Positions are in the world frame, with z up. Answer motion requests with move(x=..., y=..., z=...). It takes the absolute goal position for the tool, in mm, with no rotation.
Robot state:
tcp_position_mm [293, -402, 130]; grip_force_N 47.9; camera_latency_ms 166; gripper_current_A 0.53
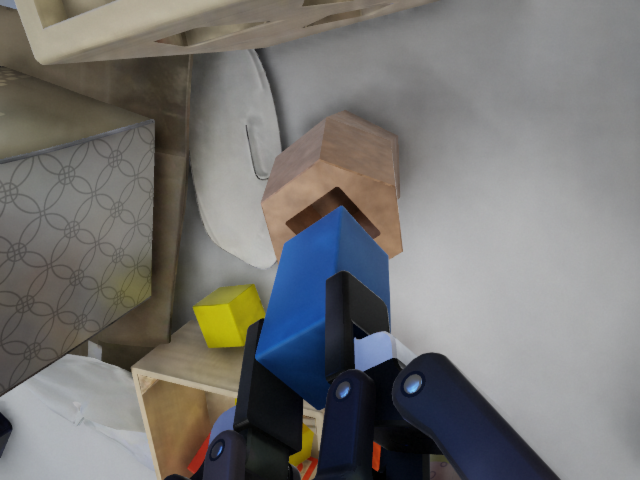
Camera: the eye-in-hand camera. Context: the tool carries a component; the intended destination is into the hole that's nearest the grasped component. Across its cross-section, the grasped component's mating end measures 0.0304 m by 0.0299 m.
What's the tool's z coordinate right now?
130 mm
